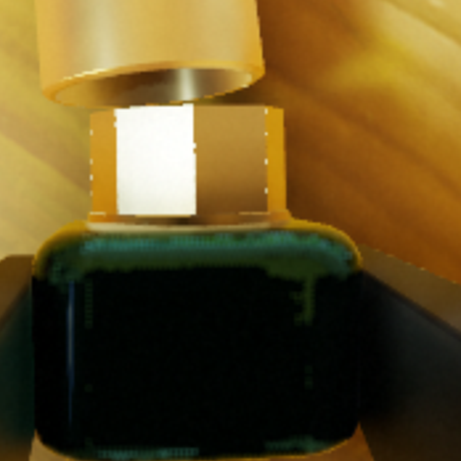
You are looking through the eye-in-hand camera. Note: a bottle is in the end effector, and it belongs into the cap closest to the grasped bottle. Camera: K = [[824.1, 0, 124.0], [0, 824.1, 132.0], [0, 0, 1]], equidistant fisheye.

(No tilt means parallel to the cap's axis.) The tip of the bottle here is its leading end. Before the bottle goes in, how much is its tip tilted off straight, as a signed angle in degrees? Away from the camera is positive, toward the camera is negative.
-3°
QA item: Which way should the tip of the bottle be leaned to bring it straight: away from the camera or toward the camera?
The tip should be leaned 3° away from the camera.
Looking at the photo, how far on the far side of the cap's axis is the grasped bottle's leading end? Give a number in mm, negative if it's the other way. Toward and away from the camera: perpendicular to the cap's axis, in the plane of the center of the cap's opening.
-3.4
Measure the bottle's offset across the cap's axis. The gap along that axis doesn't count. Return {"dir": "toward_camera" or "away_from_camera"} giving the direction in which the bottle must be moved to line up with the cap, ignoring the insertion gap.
{"dir": "away_from_camera"}
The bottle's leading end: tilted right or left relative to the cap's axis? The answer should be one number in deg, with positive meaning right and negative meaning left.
+5
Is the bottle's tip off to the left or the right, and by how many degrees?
The right, 5°
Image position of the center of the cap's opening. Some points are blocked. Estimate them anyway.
(153, 89)
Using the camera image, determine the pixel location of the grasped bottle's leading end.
(187, 108)
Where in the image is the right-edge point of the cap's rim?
(252, 79)
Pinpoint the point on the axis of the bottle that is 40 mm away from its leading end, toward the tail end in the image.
(189, 407)
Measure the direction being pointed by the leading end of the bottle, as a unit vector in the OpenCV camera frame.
[-0.01, -1.00, 0.06]
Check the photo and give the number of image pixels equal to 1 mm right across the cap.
7.3
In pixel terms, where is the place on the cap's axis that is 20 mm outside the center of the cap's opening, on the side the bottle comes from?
(167, 235)
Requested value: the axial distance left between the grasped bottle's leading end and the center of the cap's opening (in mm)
3.7 mm
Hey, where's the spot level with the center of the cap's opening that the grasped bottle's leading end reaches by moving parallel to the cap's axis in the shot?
(184, 81)
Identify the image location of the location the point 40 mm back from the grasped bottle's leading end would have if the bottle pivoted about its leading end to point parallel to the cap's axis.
(215, 410)
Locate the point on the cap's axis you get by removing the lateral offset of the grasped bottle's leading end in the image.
(156, 115)
